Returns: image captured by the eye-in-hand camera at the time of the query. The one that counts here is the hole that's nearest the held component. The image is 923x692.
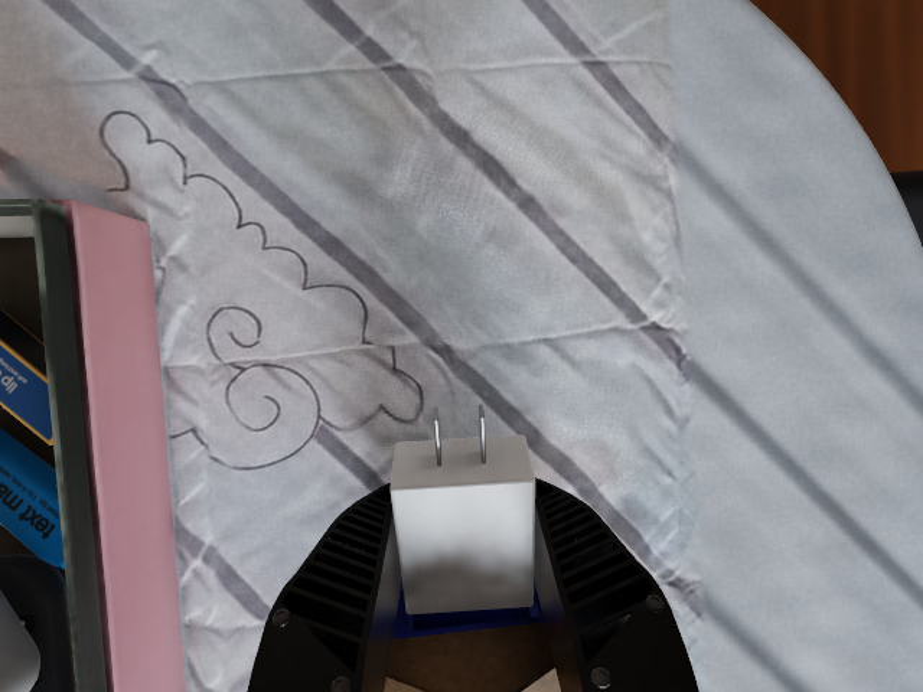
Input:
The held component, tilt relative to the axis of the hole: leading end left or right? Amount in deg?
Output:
0 degrees

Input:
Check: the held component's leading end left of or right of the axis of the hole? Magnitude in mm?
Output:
0 mm

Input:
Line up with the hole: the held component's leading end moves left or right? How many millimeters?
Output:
0 mm
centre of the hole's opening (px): [471, 597]
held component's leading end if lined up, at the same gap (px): [470, 584]
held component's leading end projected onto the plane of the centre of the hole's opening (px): [469, 597]
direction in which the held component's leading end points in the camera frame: [0.05, 0.90, 0.44]

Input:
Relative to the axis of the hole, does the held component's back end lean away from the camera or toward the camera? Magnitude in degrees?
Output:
toward, 9 degrees

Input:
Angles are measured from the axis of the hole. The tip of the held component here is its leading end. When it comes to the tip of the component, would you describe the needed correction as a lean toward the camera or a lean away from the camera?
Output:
Toward
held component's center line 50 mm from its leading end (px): [460, 450]

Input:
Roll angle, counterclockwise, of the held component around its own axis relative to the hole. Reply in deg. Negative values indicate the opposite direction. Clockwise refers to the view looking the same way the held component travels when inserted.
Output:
-3
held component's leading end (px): [468, 584]
